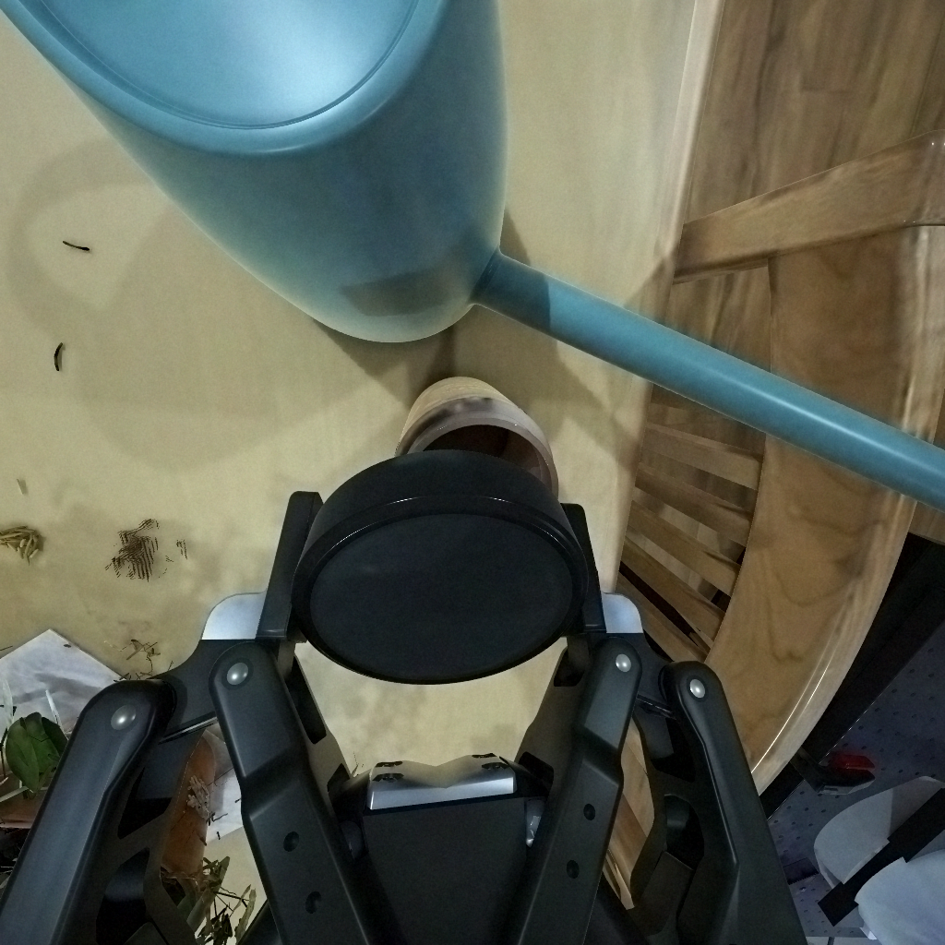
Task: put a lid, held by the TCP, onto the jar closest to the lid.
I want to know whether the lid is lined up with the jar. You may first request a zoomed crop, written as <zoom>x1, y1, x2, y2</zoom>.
<zoom>220, 330, 670, 780</zoom>
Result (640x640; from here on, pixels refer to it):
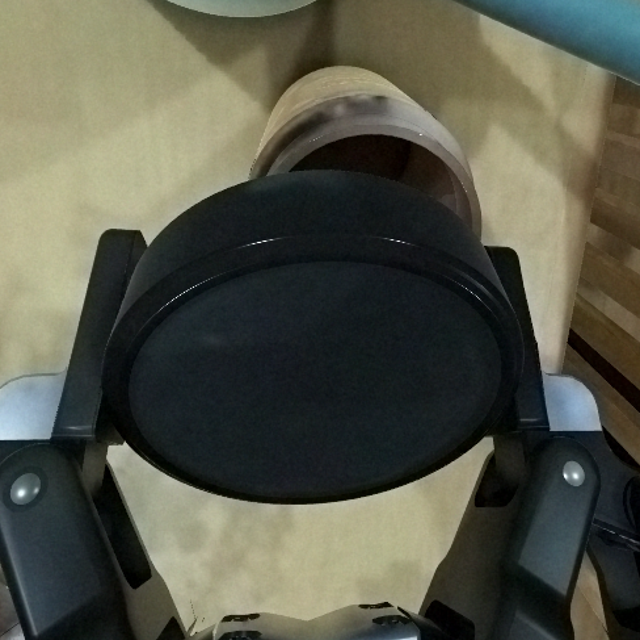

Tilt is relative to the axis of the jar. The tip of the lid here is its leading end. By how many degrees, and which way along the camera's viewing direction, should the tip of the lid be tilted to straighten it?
14° away from the camera

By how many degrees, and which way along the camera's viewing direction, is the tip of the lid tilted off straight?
14° toward the camera

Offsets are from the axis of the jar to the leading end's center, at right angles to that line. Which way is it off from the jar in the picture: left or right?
Left

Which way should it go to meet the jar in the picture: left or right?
Right
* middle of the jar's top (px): [369, 238]
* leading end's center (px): [318, 326]
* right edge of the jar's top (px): [483, 219]
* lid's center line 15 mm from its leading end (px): [321, 389]
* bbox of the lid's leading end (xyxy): [127, 169, 496, 433]
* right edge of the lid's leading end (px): [496, 298]
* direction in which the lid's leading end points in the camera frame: [-0.10, -0.55, 0.83]
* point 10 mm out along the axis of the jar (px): [374, 253]
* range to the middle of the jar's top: 14.6 cm
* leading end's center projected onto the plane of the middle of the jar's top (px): [315, 240]
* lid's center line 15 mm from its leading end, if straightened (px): [320, 374]
